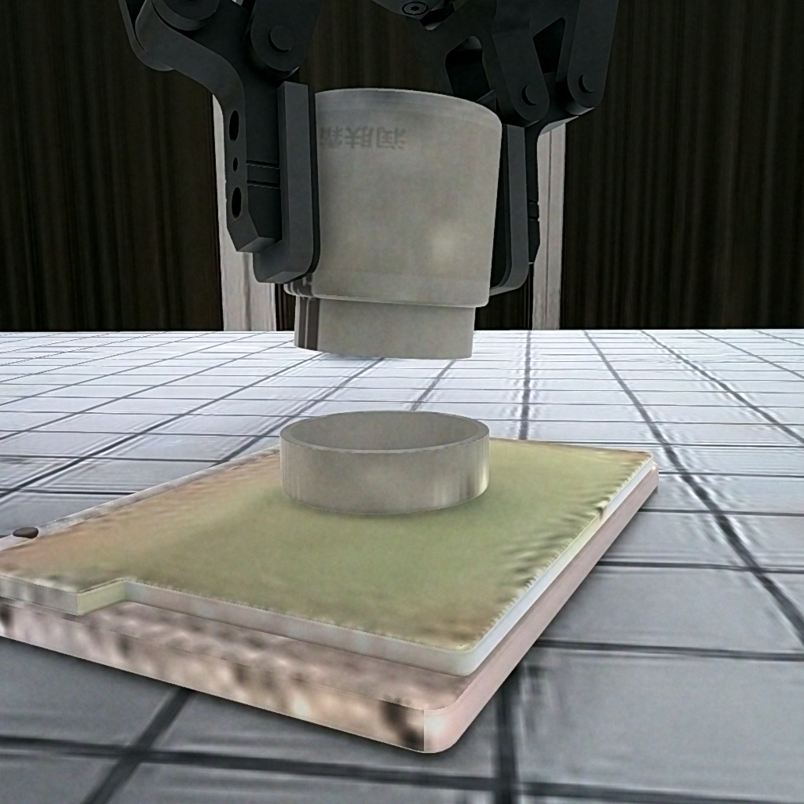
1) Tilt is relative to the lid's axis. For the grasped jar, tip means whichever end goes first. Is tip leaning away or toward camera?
toward
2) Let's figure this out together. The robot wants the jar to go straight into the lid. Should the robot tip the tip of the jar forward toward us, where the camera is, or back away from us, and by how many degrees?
Back away from us, 2 degrees.
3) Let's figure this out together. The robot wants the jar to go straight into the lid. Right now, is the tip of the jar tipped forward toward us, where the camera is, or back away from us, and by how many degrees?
Forward toward us, 2 degrees.
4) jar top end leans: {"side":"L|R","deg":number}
{"side":"R","deg":4}
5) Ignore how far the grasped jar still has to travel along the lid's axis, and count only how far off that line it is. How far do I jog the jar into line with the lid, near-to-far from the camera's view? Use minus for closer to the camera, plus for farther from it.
-11.5 mm
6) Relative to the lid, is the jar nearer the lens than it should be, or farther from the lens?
Farther
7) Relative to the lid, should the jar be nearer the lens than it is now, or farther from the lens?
Nearer
